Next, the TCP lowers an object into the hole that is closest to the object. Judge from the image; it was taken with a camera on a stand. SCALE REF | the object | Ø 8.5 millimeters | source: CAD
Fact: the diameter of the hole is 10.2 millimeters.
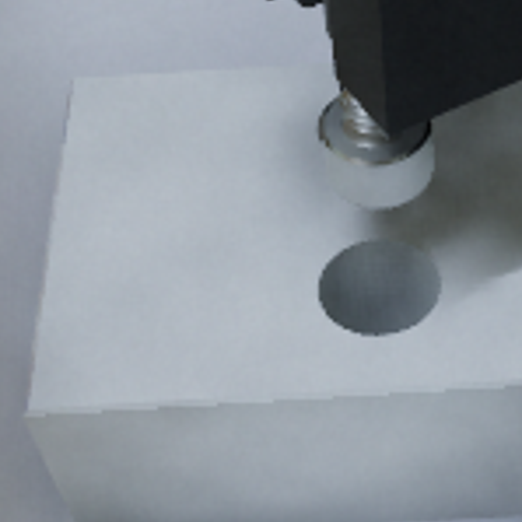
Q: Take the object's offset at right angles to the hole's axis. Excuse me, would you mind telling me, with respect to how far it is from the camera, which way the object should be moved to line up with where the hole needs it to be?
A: Nearer the camera
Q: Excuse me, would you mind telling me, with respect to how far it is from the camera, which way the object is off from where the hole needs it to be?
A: Too far from the camera
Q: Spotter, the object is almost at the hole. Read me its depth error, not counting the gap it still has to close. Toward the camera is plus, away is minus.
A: -5 mm
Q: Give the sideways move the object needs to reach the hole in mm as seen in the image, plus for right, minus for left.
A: -1 mm
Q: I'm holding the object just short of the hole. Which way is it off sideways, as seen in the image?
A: Right.
